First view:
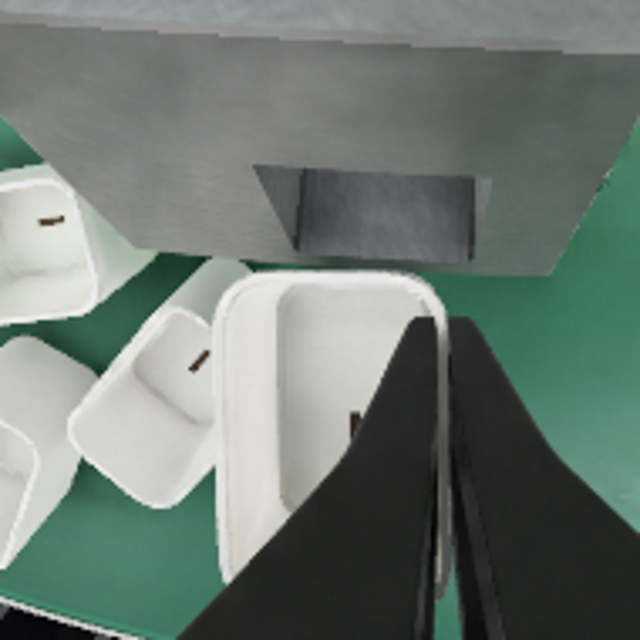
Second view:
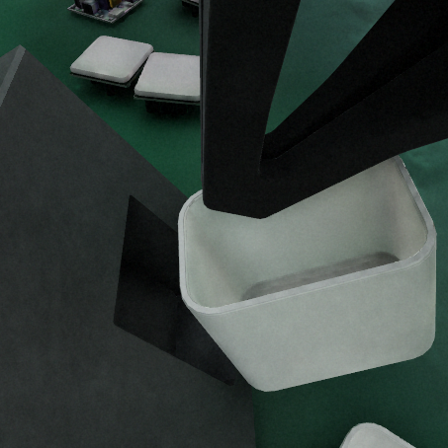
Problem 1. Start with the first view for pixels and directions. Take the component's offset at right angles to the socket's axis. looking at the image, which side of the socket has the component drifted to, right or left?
left

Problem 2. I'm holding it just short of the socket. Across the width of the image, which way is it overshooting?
To the left.

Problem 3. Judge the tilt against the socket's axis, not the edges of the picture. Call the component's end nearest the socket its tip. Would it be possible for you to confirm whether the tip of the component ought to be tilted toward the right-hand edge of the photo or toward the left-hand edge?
It ought to be tilted toward the right-hand edge.

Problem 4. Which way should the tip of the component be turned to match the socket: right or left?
Right

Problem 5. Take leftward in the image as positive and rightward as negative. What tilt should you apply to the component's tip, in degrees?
-5°

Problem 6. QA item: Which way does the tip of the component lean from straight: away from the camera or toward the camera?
The tip leans 14° toward the camera.

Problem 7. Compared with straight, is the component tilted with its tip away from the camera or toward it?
It's tilted with its tip toward the camera.
